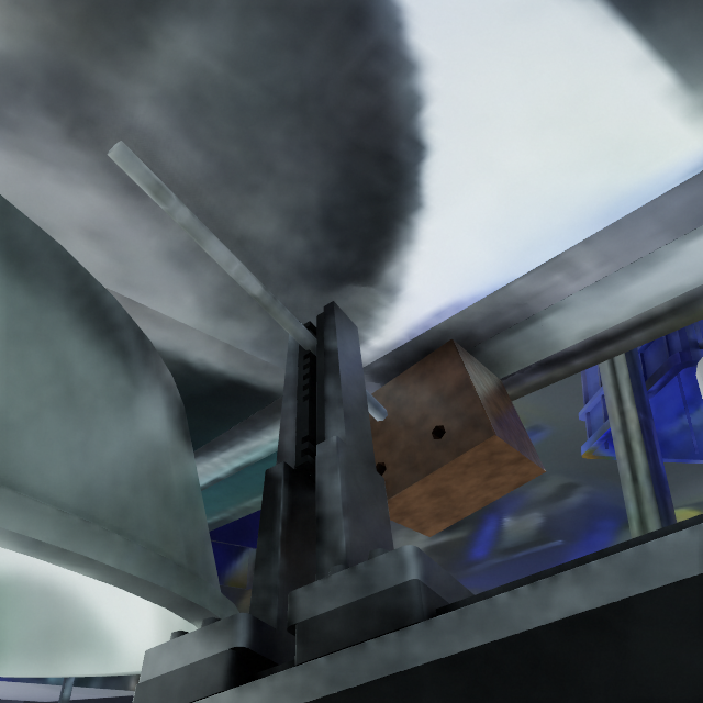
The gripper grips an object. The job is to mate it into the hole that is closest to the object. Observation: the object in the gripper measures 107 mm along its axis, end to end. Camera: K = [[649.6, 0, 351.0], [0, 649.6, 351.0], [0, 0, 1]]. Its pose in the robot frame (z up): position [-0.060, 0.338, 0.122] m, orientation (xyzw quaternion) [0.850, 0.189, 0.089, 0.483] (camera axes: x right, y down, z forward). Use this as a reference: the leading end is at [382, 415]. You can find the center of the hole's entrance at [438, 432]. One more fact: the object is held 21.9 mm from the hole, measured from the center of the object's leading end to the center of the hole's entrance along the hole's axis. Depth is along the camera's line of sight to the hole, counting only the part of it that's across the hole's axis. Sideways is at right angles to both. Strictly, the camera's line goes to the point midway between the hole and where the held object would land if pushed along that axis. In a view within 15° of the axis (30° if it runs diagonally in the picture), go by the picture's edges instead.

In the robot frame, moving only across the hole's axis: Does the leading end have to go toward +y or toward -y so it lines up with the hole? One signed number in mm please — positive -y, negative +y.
-6.2
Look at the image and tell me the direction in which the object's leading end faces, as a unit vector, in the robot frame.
[0.85, -0.49, 0.20]
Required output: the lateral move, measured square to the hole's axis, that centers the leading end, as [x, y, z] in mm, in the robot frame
[3.3, 6.2, -0.7]
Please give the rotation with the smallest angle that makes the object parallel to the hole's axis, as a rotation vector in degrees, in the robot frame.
[6, 10, 2]
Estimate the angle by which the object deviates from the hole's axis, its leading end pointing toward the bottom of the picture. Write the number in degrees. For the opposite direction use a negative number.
10
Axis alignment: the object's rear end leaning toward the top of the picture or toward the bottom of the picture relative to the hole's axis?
Up
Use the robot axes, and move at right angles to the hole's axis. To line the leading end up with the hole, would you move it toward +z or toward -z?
-z
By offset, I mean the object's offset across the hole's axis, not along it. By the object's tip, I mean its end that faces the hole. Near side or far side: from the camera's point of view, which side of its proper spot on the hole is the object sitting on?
Far side
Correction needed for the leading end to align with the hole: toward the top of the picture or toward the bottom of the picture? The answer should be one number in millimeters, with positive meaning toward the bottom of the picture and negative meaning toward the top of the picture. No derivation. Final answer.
-5.0
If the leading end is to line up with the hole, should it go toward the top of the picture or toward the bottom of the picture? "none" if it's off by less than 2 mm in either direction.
Up
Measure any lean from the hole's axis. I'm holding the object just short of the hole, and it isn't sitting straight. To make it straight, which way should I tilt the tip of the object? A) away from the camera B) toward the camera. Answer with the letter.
A
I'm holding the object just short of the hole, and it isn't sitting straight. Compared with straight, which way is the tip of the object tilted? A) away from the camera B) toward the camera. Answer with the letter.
B
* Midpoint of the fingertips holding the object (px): [323, 328]
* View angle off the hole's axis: 38°
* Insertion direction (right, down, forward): [0.62, 0.42, 0.66]
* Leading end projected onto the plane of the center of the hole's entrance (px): [420, 439]
